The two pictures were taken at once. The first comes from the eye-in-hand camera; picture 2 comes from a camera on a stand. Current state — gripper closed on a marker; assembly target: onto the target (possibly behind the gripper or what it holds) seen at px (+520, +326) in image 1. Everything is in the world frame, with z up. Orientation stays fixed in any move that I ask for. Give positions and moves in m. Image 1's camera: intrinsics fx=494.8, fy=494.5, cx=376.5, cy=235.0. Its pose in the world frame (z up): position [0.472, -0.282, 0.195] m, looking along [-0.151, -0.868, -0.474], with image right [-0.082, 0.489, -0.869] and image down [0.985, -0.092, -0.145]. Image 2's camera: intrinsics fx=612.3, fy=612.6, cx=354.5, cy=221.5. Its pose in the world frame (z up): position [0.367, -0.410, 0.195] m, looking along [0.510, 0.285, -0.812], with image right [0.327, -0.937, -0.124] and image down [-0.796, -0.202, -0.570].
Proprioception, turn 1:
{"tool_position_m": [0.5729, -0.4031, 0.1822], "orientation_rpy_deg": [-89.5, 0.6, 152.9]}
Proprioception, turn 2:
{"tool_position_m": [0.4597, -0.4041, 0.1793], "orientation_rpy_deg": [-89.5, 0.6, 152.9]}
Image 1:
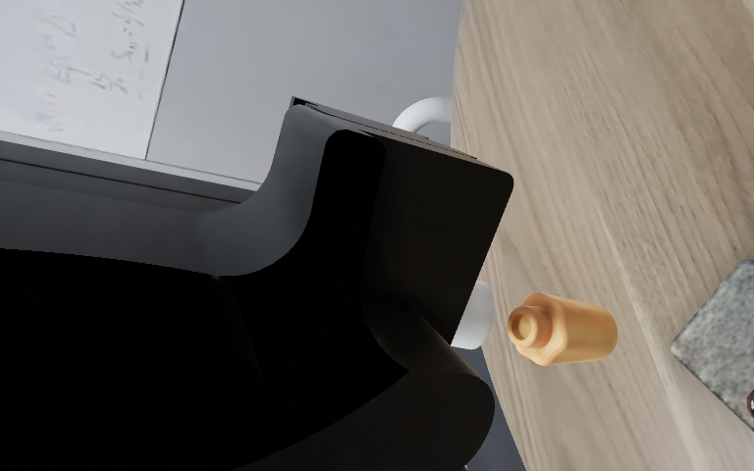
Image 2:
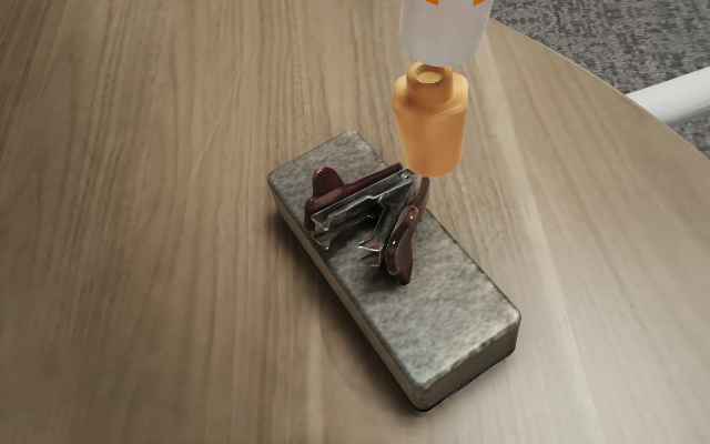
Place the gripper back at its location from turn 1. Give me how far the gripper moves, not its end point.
[0.1132, 0.0010, 0.0029]
